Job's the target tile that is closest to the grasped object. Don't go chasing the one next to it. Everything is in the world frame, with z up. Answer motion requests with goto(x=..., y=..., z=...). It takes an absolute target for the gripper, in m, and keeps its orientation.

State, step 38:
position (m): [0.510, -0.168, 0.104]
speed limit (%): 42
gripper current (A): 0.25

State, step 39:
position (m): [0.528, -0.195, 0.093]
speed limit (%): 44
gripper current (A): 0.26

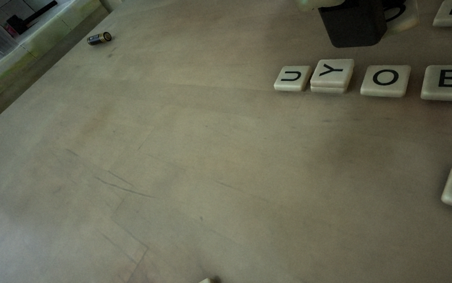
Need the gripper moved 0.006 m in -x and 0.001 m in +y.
goto(x=0.522, y=-0.194, z=0.093)

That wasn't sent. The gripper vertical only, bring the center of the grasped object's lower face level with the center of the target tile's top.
goto(x=0.528, y=-0.195, z=0.068)

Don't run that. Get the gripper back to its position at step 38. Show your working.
Now at [0.528, -0.195, 0.093]
Move by [-0.018, 0.027, 0.011]
x: 0.528 - 0.018 = 0.510
y: -0.195 + 0.027 = -0.168
z: 0.093 + 0.011 = 0.104
Answer: goto(x=0.510, y=-0.168, z=0.104)
